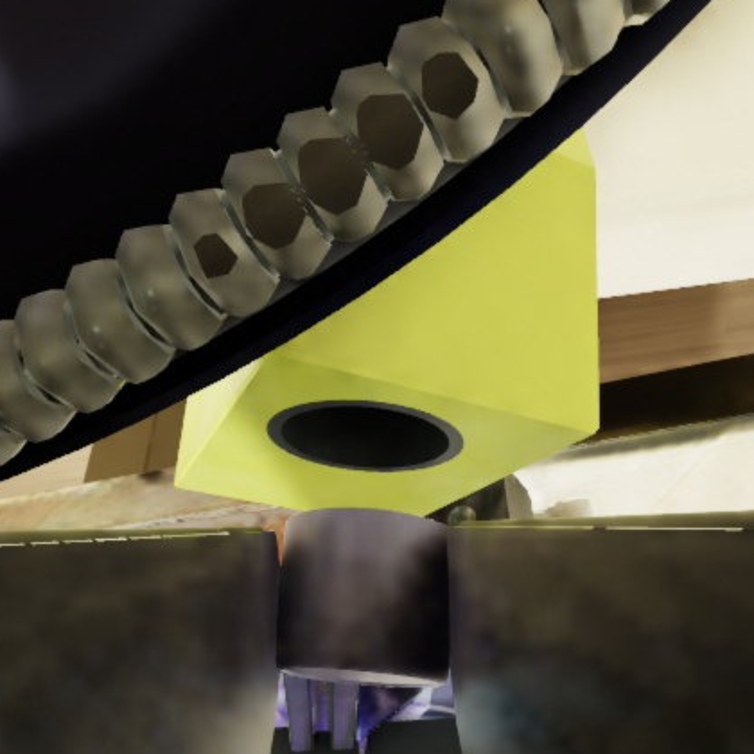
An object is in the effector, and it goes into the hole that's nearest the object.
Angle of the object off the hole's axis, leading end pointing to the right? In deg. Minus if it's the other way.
0.5
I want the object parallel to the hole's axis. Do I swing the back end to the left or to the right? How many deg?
0.5 degrees right
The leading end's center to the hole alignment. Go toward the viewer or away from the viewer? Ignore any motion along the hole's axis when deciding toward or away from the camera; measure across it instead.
away
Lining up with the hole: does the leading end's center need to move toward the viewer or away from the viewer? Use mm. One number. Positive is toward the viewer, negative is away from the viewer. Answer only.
-1.7
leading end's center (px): [371, 532]
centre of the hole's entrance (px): [364, 439]
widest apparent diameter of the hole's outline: 169 px
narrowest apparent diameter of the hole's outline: 60 px
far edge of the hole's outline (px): [363, 467]
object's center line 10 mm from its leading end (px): [362, 627]
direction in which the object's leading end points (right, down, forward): [0.09, -0.94, 0.32]
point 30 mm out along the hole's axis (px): [341, 720]
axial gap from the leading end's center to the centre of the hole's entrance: 10.9 mm
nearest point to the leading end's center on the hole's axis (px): [357, 534]
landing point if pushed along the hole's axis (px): [378, 435]
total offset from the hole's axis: 2.3 mm
